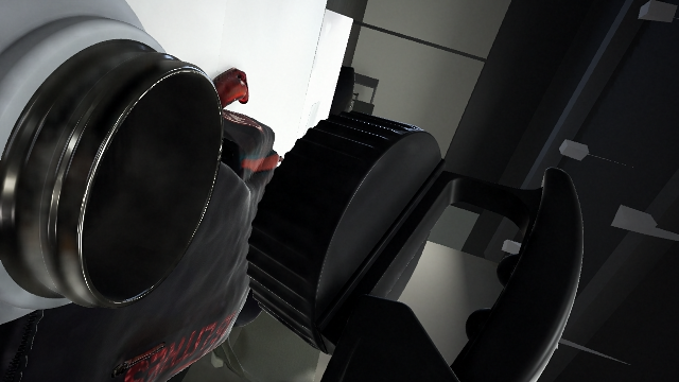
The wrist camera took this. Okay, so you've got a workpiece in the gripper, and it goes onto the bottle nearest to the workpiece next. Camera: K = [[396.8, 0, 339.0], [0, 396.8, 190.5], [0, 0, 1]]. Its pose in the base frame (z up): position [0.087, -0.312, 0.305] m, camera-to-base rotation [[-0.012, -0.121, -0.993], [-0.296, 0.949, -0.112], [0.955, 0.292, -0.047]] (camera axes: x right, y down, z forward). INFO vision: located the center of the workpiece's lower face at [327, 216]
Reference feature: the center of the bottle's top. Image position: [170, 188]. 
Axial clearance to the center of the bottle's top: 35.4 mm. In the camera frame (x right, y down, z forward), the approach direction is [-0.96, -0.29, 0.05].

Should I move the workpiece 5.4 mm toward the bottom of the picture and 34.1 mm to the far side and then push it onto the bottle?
Not yet. That move goes the wrong way. Swing the workpiece's back end 7 deg toward the top of the picture and 27 deg to the far side, pivoting on its leading end. Shift the workpiece 5.4 mm toward the bottom of the picture and 34.1 mm to the near side. Then slide it straight on.

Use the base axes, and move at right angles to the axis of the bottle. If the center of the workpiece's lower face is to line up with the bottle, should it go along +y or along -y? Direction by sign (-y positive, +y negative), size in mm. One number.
-6.1

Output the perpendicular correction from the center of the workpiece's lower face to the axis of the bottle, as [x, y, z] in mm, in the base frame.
[34.0, 6.1, 0.0]

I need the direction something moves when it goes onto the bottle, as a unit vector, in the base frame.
[0.00, 0.00, -1.00]

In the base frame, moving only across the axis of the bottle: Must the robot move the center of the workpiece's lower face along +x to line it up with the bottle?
Yes

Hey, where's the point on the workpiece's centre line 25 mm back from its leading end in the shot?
[395, 248]

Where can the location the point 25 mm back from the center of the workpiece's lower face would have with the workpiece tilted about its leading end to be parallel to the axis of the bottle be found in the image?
[402, 239]

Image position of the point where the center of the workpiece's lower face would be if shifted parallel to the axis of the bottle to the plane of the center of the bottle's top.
[223, 184]
